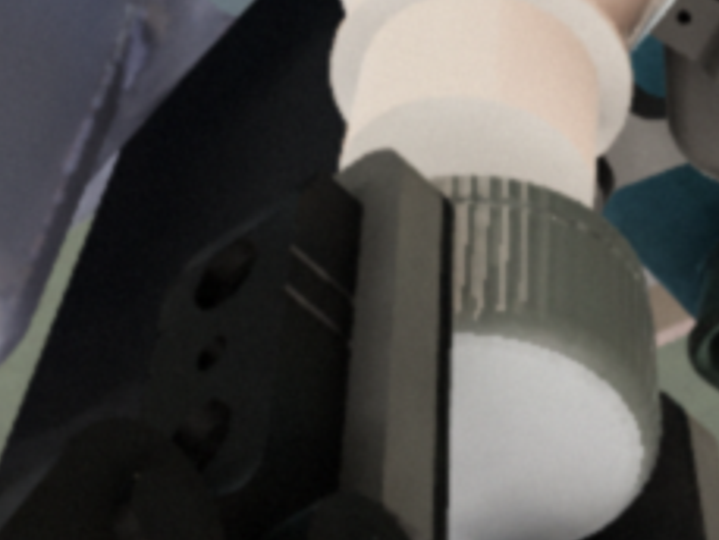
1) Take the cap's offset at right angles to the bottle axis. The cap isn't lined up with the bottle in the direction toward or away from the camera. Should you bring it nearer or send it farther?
Nearer
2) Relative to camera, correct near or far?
Near
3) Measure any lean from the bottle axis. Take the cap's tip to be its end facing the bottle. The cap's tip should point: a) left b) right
b
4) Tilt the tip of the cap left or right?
Right
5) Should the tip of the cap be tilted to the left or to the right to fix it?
The tip should be tilted to the right.
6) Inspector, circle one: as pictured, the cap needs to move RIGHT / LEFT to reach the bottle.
Left
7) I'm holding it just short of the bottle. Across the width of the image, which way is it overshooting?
To the right.
